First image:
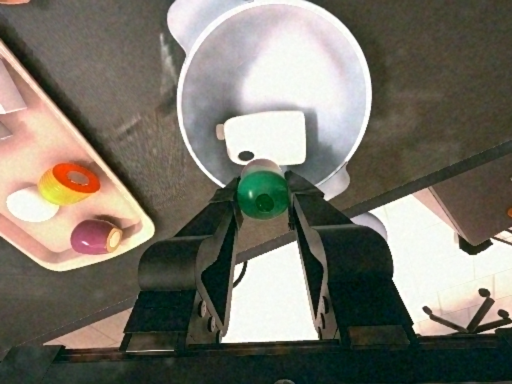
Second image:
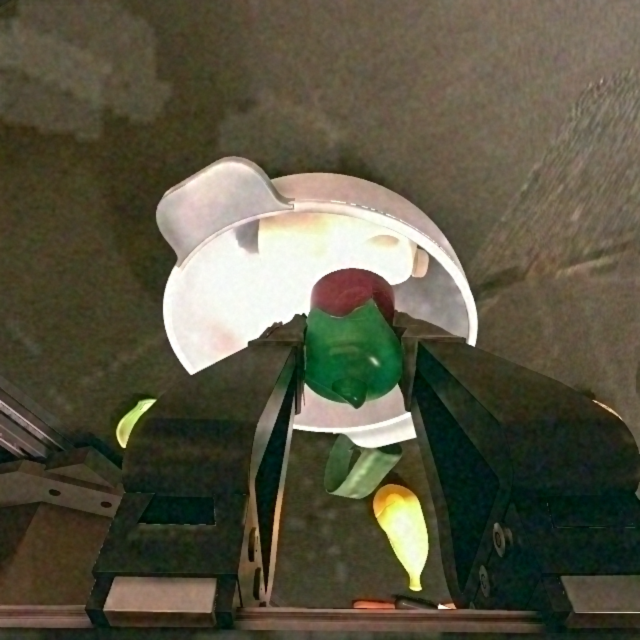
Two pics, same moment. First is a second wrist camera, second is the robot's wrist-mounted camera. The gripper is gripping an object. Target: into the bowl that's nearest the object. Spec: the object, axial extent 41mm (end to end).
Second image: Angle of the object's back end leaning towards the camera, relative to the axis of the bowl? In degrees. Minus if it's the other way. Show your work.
Leading end at (352, 297)
30 mm back along its center line: (351, 373)
If it were straight, that would be at (350, 367)
The difference has a component of 6.3 px farther from the camera
At about 2.38 px/mm, that's 6.3 / 2.38 = 2.6 mm
Its back end leans asin(2.6 / 30) = 5° that way, so its leading end points closer to the camera
Answer: -5

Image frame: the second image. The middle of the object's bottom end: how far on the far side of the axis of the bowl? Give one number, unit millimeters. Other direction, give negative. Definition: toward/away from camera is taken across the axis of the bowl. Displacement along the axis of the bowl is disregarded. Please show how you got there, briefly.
The second image: leading end at (352, 297), bowl at (317, 342)
The first image: leading end at (261, 177), bowl at (274, 119)
Let g be the gap along the axis, d the offset away from the second image's camera, and s the offset to the right in the second image
s ≈ 11.2 mm
In the second image it looks -15.5 mm out along the axis: 0.71 g + 0.7 d - 0.03 s = -15.5
In the first image it looks 29.9 mm out along the axis: 0.25 g - 0.9 d - 0.36 s = 29.9
Solving: g = 12.4 mm, d = -34.3 mm
Answer: -34.3
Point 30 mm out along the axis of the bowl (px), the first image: (280, 132)
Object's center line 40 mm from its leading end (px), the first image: (264, 207)
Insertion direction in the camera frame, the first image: [-0.03, -0.51, 0.86]
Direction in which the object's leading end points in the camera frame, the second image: [0.06, -0.74, 0.67]
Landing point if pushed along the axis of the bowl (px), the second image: (352, 274)
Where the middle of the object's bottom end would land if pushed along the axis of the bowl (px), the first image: (260, 169)
